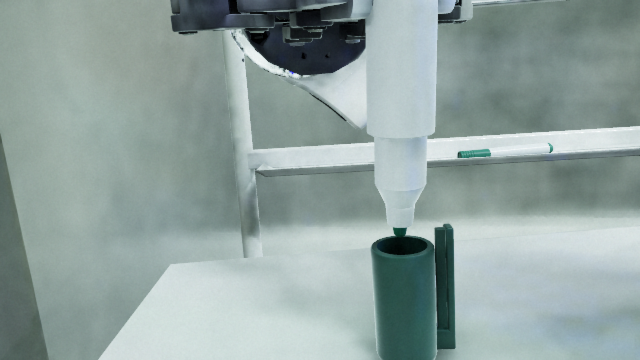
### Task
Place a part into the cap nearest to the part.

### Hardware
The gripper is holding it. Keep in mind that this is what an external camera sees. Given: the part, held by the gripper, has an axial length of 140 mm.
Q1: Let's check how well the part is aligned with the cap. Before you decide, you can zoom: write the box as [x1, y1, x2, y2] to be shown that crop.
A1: [330, 140, 500, 310]
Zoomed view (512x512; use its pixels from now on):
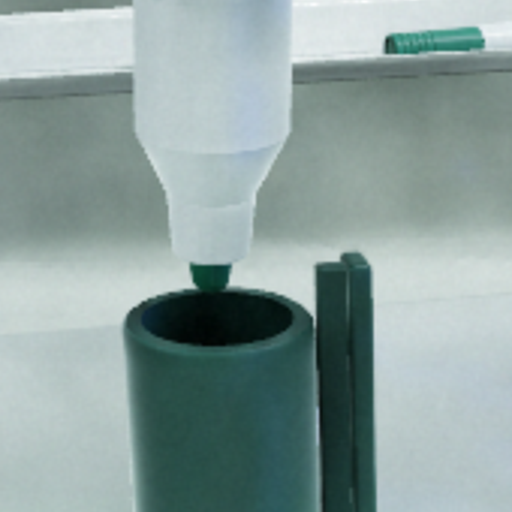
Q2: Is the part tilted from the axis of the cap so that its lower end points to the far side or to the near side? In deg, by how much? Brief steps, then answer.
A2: If it were straight, the part would be seen about 70° from end-on
It's seen about 65° from end-on
Its back end leans 70 - 65 = 5° to the near side, so its lower end points to the far side
Final answer: 5 degrees to the far side
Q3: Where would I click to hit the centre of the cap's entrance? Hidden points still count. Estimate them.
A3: [216, 318]
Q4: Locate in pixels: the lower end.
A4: [210, 290]
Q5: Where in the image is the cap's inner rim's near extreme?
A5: [217, 347]
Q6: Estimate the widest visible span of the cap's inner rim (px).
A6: 153
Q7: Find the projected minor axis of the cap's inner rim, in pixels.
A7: 55
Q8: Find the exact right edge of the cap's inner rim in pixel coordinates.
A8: [294, 318]
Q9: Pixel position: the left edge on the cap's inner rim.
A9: [140, 319]
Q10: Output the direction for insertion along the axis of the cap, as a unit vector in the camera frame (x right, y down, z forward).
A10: [0.07, 0.97, 0.22]
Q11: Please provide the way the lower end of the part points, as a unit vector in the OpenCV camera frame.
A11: [0.05, 0.95, 0.30]
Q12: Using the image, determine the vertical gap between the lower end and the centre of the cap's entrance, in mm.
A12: 2.0
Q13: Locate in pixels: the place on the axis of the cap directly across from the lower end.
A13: [216, 297]
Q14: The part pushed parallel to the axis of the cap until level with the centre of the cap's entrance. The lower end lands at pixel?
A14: [211, 311]
